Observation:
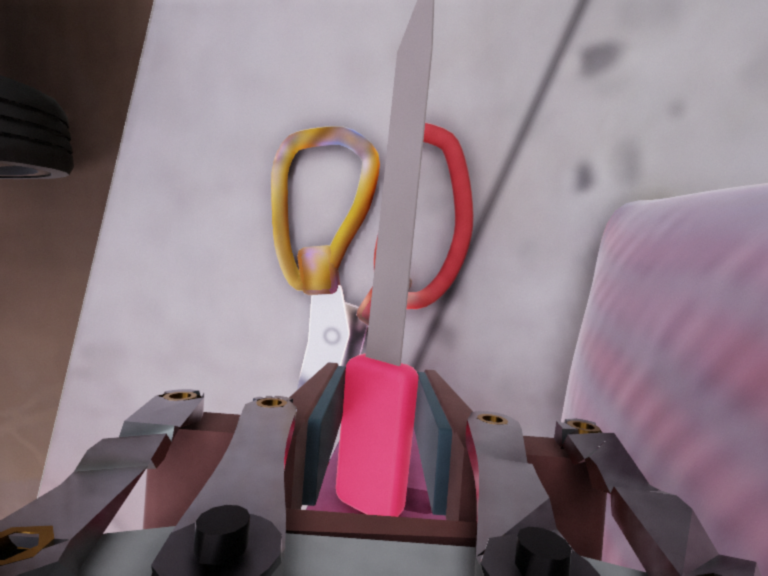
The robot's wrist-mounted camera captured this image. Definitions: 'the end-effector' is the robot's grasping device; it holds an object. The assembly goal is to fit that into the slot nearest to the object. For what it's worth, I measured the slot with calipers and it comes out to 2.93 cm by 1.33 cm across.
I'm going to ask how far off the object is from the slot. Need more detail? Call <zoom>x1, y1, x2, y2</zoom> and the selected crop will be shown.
<zoom>170, 216, 530, 576</zoom>
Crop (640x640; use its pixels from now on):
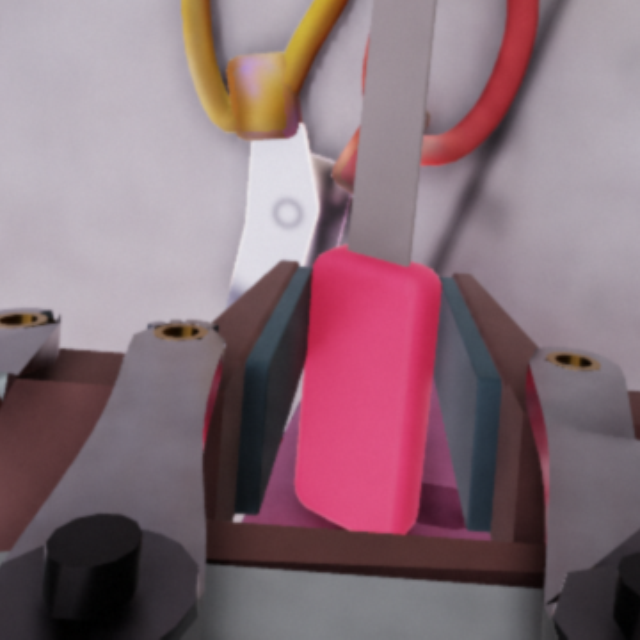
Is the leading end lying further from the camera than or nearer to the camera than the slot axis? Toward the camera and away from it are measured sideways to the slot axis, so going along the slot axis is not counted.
nearer
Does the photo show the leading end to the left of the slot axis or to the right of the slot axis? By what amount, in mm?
left, 11 mm
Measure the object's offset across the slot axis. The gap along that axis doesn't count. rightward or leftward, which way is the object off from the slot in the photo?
leftward
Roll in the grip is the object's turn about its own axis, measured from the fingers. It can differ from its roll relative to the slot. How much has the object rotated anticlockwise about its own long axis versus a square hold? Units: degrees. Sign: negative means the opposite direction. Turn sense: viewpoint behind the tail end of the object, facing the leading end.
-30
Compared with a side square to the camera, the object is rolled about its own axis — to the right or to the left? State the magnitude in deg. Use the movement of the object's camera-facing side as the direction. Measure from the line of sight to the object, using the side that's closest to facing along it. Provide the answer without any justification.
left, 29°
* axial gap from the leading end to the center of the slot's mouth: 1 mm
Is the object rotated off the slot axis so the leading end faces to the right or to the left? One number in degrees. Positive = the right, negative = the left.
-1
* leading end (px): (353, 517)
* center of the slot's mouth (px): (404, 499)
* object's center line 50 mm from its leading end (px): (374, 295)
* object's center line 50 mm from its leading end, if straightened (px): (370, 299)
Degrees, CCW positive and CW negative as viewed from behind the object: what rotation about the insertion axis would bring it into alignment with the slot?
22°
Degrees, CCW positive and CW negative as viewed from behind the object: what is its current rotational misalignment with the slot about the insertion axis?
-22°
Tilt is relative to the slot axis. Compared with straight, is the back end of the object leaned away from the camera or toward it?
Away from the camera
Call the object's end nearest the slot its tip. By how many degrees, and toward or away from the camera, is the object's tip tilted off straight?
2 degrees, toward the camera.
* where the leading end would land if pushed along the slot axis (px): (353, 521)
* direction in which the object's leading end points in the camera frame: [-0.09, 0.99, 0.14]
